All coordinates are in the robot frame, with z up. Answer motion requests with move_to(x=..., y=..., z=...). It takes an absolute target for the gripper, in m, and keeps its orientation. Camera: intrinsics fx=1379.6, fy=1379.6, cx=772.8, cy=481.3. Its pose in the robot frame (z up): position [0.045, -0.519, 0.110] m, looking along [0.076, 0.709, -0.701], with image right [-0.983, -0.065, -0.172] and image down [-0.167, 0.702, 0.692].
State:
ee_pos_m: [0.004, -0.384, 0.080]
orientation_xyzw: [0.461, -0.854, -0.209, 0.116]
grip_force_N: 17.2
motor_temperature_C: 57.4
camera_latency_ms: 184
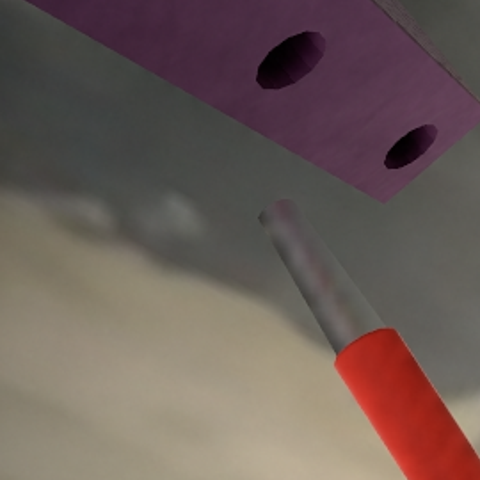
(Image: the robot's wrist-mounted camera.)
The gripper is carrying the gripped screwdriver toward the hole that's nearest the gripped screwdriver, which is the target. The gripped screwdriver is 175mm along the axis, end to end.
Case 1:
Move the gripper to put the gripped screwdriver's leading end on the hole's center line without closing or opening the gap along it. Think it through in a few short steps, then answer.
Now at [0.004, -0.384, 0.080]
Move by [-0.005, 0.000, -0.009]
x: 0.004 - 0.005 = -0.001
y: -0.384 + 0.000 = -0.384
z: 0.080 - 0.009 = 0.071
Answer: move_to(x=-0.001, y=-0.384, z=0.071)
